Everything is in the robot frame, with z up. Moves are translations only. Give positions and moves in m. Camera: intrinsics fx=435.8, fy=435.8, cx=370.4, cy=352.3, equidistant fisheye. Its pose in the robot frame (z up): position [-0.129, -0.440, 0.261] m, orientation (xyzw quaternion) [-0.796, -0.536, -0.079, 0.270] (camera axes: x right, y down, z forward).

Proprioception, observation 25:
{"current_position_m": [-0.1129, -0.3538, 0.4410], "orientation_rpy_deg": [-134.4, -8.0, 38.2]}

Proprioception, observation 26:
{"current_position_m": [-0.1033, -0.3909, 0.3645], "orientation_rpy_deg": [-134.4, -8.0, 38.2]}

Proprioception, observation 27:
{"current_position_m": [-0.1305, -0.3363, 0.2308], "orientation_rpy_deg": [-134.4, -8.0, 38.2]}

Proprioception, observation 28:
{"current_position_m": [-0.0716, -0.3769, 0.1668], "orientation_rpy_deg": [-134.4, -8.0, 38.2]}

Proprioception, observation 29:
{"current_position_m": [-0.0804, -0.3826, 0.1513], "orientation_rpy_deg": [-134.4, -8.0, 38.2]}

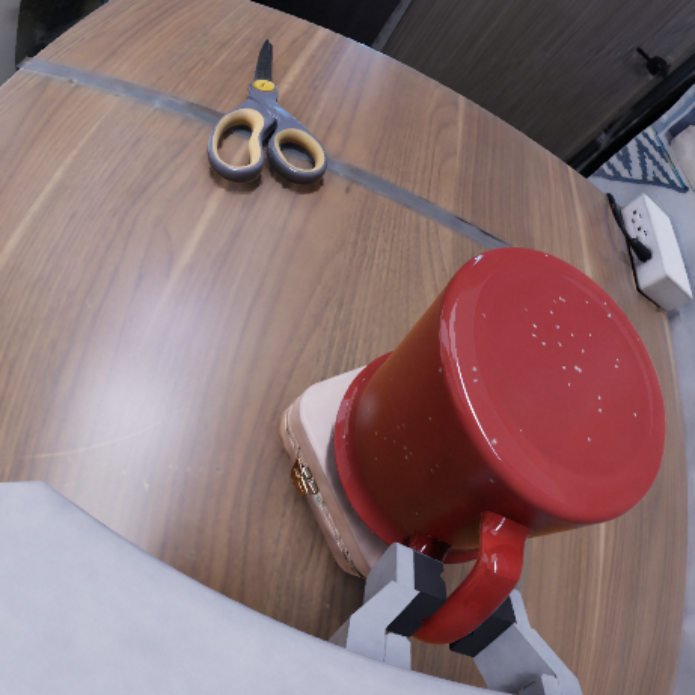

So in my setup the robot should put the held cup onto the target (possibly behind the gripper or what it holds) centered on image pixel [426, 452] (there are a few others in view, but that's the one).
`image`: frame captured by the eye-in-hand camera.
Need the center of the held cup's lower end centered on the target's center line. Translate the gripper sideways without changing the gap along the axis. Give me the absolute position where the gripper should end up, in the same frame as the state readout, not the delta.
[-0.0797, -0.3736, 0.1513]
